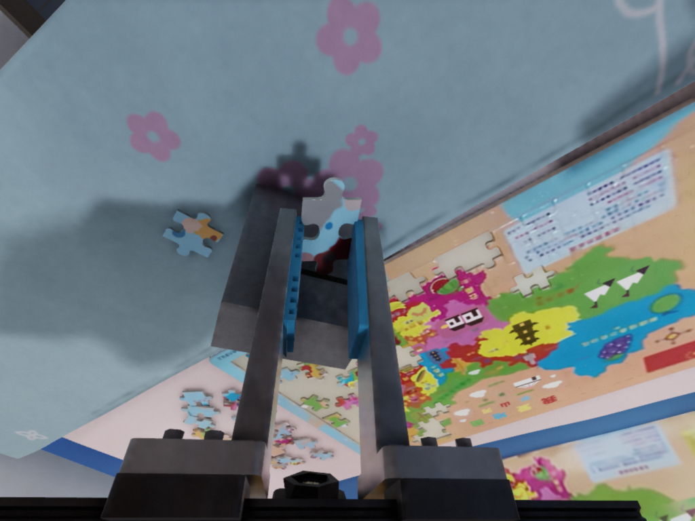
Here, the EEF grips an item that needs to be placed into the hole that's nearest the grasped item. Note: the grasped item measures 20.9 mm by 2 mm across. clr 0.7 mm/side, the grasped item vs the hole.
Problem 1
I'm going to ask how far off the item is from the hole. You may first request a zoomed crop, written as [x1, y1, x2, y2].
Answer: [240, 130, 420, 310]
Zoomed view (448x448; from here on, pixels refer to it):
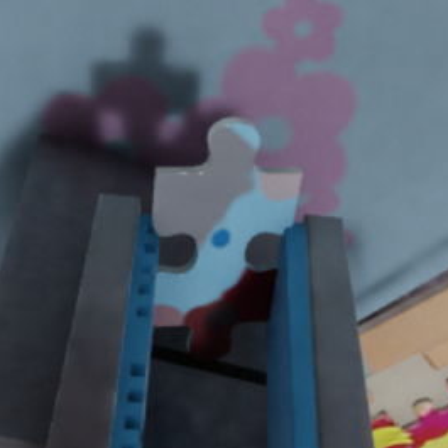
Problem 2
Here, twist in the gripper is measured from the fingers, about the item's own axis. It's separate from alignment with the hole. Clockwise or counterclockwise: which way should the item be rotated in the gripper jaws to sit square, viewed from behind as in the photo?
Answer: Clockwise
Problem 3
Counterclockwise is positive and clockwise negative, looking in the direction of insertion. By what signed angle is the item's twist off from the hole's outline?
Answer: +10°
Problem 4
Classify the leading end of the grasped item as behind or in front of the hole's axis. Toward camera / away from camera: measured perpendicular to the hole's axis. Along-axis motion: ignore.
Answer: In front
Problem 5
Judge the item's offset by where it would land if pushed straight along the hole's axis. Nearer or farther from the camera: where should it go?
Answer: farther
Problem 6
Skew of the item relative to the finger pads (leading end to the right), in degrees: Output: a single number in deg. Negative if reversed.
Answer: 0
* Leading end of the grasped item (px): (207, 357)
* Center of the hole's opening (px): (211, 365)
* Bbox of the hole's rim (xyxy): [146, 343, 273, 388]
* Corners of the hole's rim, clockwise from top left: (147, 343), (272, 374), (273, 388), (146, 357)
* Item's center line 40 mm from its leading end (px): (234, 132)
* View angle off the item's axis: 51 degrees
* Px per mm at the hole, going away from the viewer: 3.8
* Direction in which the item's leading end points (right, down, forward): [-0.13, 0.79, 0.60]
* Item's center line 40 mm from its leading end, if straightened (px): (302, 151)
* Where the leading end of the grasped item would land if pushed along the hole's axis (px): (201, 371)
